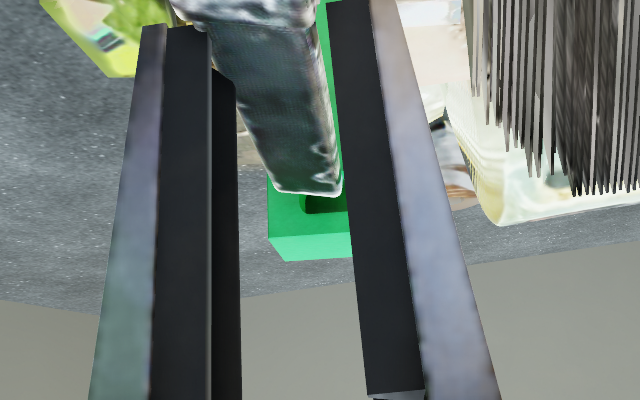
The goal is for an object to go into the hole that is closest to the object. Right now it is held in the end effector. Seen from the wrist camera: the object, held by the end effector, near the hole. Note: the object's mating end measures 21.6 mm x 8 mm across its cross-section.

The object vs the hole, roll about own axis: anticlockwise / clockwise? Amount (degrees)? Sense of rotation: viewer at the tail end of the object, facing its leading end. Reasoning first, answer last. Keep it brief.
Across its leading end, its midline runs from (277, 182) to (342, 188)
Matched to the hole, that would run from (277, 187) to (342, 182)
So it's rolled about 10° clockwise
Answer: Clockwise, 10 deg
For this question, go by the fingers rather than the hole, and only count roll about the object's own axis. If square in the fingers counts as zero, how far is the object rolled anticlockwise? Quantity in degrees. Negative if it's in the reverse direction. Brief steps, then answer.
Across its leading end, its midline runs from (277, 182) to (342, 188)
Square in the fingers, that would run from (277, 189) to (342, 181)
So it's rolled about 13° clockwise
Answer: -13
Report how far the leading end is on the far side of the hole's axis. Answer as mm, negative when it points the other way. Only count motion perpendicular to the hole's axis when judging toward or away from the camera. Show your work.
Leading end at (309, 185), hole at (341, 191)
Gap along the axis ≈ 2.4 mm
Pushed straight in, it lands at (310, 187)
Its miss has a component of 11.6 px further from the camera
Scale that way ≈ 2.95 px/mm
Offset = 11.6 / 2.95 = 3.9 mm
Answer: 3.9
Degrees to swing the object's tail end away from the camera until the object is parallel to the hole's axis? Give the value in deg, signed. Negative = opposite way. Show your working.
If it were straight, the object would be seen about 20° from end-on
It's seen about 21° from end-on
Its tail end leans 21 - 20 = 1° further from the camera, so its leading end points nearer to the camera
Answer: -1
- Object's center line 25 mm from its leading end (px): (299, 154)
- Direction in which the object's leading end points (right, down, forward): [0.10, 0.32, 0.94]
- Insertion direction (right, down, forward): [0.10, 0.30, 0.95]
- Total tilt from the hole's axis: 1 deg
